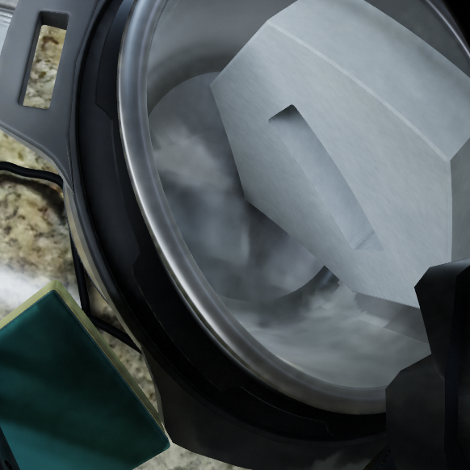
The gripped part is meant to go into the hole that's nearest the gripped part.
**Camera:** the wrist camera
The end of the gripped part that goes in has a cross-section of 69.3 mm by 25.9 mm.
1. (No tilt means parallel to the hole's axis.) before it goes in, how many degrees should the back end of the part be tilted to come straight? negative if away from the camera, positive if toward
+4°

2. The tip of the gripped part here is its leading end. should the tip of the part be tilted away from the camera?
yes

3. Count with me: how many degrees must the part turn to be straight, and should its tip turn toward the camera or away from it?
4 degrees, away from the camera.

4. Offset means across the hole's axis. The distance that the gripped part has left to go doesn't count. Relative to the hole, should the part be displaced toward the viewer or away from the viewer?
Away from the viewer

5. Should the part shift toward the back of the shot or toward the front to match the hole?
Toward the back

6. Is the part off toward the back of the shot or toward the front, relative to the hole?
Toward the front

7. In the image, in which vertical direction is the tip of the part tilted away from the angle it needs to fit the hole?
Down

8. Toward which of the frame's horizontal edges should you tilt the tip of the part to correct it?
Toward the top edge

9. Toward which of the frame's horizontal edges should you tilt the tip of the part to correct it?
Toward the top edge
